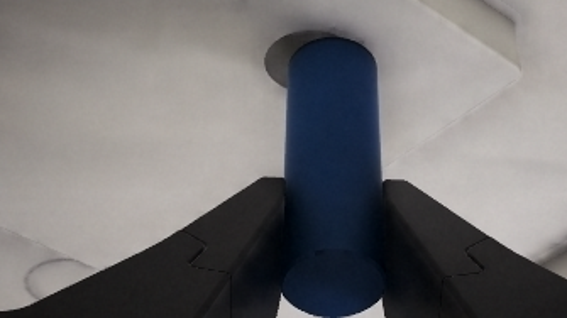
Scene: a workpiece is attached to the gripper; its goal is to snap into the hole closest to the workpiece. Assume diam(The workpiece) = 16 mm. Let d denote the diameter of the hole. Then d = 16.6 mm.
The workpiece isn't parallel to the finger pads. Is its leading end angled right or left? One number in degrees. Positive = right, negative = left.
-1
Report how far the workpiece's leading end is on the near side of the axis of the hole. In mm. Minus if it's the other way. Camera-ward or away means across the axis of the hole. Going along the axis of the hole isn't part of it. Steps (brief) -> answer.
Leading end at (332, 69), hole at (311, 63)
Gap along the axis ≈ 1.6 mm
Pushed straight in, it lands at (332, 62)
Its miss has a component of 1.1 px to the near side
Scale that way ≈ 3.72 px/mm
Offset = 1.1 / 3.72 = 0.3 mm
Answer: 0.3
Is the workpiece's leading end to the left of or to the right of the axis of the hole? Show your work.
Leading end at (332, 69), hole at (311, 63)
Gap along the axis ≈ 1.6 mm
Pushed straight in, it lands at (332, 62)
Its miss has a component of 20.9 px right
Scale that way ≈ 5.56 px/mm
Offset = 20.9 / 5.56 = 3.8 mm
Answer: Right
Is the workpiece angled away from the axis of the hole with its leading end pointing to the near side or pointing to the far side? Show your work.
If it were straight, the workpiece would be seen about 48° from end-on
It's seen about 42° from end-on
Its tail end leans 48 - 42 = 6° to the near side, so its leading end points to the far side
Answer: Far side
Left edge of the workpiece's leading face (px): (287, 68)
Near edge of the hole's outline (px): (311, 31)
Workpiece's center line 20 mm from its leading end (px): (332, 149)
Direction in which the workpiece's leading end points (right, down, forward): [-0.02, -0.63, 0.77]
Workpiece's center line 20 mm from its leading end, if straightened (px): (332, 158)
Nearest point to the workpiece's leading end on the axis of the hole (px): (311, 70)
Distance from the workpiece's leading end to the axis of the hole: 3.8 mm
